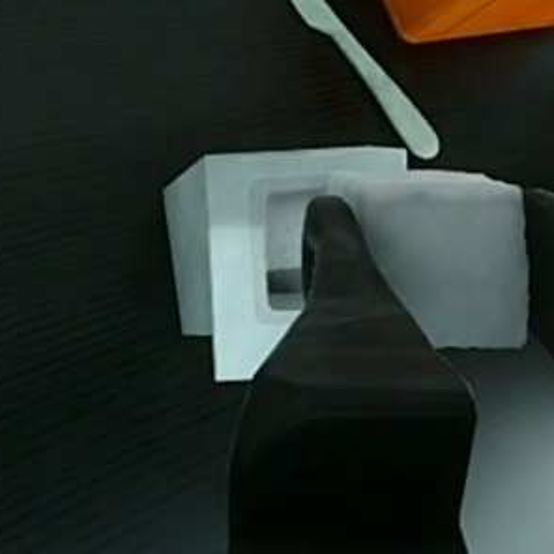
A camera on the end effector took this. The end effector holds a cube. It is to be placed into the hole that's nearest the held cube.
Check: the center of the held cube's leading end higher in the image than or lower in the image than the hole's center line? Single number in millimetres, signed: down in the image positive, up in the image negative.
-9
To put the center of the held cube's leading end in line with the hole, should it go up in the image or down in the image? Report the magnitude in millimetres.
9 mm down
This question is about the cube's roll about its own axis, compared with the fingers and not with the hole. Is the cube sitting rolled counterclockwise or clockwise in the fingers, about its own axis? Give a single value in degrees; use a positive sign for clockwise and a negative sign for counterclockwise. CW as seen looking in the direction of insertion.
1
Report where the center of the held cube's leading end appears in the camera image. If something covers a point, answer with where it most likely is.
[393, 237]
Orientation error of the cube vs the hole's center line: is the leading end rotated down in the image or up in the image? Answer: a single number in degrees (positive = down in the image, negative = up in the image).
0
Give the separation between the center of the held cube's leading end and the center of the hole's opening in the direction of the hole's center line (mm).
29
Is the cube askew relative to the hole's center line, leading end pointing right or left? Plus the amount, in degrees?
1° right
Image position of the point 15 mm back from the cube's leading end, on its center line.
[416, 250]
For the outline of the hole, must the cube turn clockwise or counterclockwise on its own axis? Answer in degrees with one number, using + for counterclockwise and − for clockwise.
3
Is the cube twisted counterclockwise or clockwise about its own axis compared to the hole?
Clockwise
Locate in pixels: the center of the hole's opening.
[325, 248]
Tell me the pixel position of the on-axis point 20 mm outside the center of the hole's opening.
[342, 264]
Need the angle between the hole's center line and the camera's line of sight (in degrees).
17
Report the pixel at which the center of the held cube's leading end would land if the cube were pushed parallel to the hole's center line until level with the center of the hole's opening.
[358, 218]
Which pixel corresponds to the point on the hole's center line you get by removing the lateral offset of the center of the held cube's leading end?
[352, 274]
